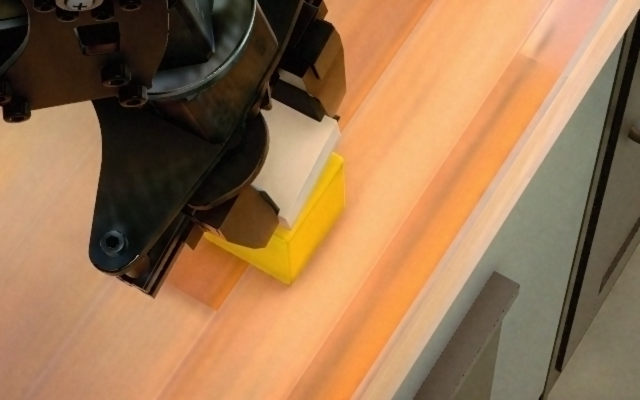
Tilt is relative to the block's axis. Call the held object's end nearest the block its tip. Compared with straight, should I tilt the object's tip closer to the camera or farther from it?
Closer to the camera.
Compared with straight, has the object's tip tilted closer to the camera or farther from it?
Farther from the camera.
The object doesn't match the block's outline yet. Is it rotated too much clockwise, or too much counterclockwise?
It's rotated too much counterclockwise.
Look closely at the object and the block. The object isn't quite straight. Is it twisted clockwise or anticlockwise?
anticlockwise
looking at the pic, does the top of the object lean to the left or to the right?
left
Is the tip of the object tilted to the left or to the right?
The tip is tilted to the right.
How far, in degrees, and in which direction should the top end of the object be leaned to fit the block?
5° to the right
